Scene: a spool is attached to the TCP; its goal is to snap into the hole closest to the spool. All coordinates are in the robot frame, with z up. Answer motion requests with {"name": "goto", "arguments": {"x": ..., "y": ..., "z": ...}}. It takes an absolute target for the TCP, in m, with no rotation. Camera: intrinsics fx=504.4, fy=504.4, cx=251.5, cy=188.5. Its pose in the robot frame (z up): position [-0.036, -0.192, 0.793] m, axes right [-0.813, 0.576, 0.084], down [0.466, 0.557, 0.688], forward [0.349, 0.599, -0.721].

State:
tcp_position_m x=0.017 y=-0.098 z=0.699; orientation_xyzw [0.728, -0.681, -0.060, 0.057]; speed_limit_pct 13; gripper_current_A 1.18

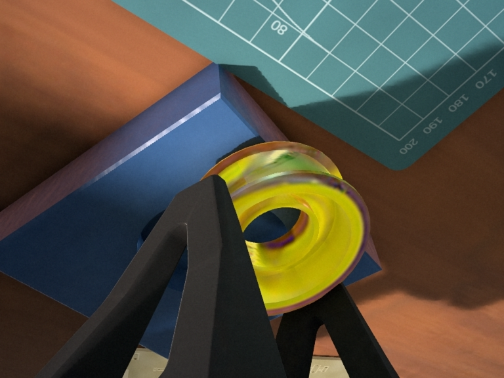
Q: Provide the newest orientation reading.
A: [0.728, -0.681, -0.060, 0.057]
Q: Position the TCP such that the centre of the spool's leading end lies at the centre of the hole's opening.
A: {"name": "goto", "arguments": {"x": 0.044, "y": -0.087, "z": 0.691}}
